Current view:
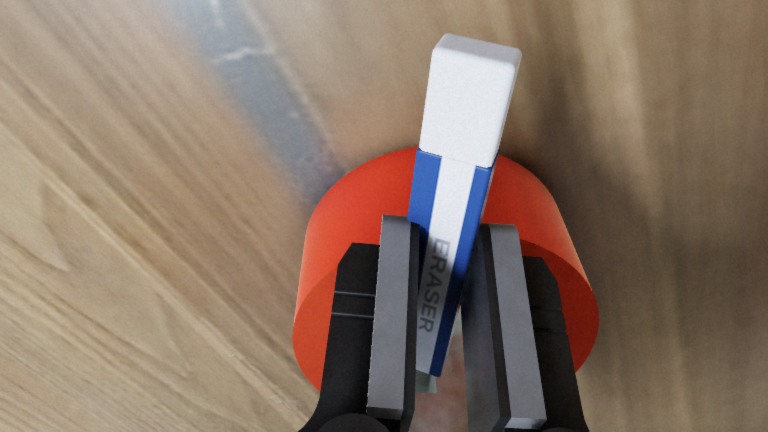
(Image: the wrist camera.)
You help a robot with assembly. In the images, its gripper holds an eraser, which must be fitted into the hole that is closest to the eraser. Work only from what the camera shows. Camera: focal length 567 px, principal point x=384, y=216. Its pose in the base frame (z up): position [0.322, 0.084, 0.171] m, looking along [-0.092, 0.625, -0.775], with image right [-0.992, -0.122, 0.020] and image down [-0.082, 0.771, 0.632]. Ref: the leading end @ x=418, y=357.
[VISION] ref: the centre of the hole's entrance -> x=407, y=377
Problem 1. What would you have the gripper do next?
Tilt the eraser's back end 2° away from the viewer, pivoting on its leading end. Roll it 21° anticlockwise, as seen from its back end. Move the eraser 0.2 cm to the left. Then guide it straight in.
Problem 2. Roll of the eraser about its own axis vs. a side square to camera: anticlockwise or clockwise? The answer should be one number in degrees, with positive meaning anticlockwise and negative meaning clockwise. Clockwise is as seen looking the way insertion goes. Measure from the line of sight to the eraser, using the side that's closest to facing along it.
-8
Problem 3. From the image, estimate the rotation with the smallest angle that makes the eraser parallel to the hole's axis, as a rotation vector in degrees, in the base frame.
[2, 0, 0]
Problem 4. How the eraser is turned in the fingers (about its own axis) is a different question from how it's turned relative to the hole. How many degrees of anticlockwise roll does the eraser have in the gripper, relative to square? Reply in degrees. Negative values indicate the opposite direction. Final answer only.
-18
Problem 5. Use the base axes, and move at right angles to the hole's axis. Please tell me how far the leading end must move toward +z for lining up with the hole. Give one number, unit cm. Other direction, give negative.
0.0
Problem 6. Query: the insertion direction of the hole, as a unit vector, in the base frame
[-0.04, 1.00, 0.00]
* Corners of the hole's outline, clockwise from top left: x=379, y=361, x=434, y=363, x=436, y=393, x=379, y=391
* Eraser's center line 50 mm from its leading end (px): x=451, y=185
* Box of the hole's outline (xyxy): [379, 361, 436, 393]
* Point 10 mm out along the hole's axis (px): x=412, y=350
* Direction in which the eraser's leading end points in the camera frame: [-0.07, 0.75, 0.66]
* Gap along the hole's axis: 0.8 cm
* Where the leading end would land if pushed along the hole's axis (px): x=414, y=377
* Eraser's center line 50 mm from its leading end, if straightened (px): x=452, y=179
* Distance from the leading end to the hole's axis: 0.2 cm
